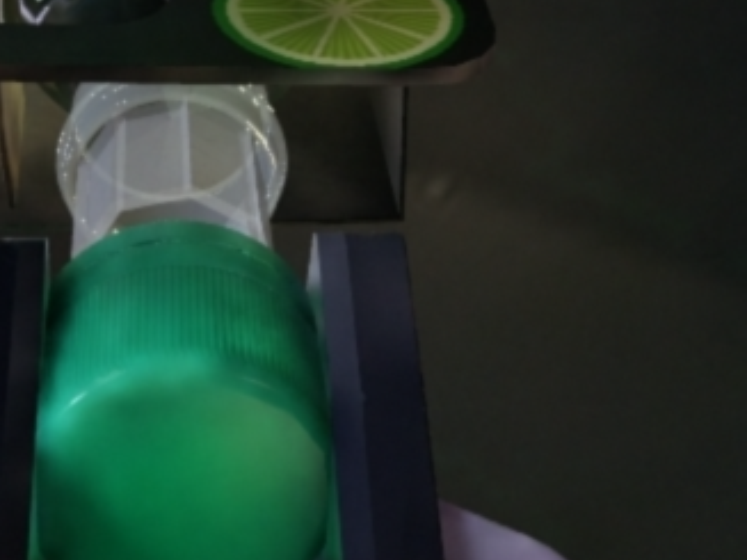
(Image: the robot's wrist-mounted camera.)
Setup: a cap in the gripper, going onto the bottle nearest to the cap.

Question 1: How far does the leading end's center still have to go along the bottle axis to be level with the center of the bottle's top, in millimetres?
20.9 mm

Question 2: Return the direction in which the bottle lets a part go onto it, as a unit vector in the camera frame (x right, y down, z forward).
[-0.02, -0.46, 0.89]

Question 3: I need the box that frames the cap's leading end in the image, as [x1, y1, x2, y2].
[31, 218, 317, 459]

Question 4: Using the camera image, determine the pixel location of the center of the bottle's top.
[173, 270]

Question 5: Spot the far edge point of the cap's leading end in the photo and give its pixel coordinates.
[178, 459]

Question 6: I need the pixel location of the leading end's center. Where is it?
[175, 343]

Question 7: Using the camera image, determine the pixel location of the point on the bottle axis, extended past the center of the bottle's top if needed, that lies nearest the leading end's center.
[177, 410]

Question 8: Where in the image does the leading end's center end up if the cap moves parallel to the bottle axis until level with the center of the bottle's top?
[172, 207]

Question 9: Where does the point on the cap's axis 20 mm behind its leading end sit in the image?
[184, 493]

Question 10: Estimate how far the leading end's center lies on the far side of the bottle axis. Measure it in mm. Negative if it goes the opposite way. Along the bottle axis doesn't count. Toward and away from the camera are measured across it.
-7.7

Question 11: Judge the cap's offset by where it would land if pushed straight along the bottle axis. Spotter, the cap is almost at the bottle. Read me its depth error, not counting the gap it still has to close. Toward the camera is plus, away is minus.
+7.7 mm

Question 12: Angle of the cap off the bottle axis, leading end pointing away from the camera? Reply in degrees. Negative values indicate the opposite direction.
4

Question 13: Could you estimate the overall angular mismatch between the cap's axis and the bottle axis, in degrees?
5°

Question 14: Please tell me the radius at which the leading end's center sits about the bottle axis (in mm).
7.7 mm
